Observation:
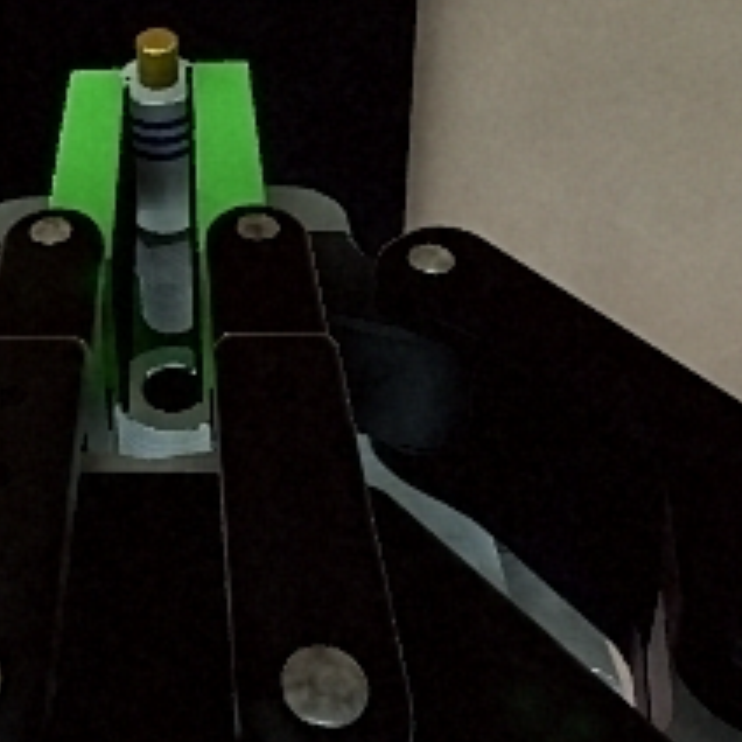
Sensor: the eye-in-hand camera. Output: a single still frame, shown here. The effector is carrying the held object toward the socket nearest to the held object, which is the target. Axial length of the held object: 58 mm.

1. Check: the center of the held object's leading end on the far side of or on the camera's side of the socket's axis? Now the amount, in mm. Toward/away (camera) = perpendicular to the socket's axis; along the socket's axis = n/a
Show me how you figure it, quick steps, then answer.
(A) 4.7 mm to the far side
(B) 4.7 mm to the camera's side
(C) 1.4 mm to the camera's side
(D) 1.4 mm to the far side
Leading end at (172, 311), socket at (172, 387)
Gap along the axis ≈ 12.6 mm
Pushed straight in, it lands at (175, 367)
Its miss has a component of 19.6 px away from the camera
Scale that way ≈ 4.18 px/mm
Offset = 19.6 / 4.18 = 4.7 mm
Final answer: A

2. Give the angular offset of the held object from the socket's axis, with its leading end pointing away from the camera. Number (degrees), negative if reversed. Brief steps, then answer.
Leading end at (172, 311)
50 mm back along its center line: (158, 82)
If it were straight, that would be at (157, 56)
The difference has a component of 23.4 px towards the camera
At about 3.26 px/mm, that's 23.4 / 3.26 = 7.2 mm
Its back end leans asin(7.2 / 50) = 8° that way, so its leading end points away from the camera
Final answer: +8

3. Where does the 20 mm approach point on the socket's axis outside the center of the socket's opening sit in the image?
(167, 296)
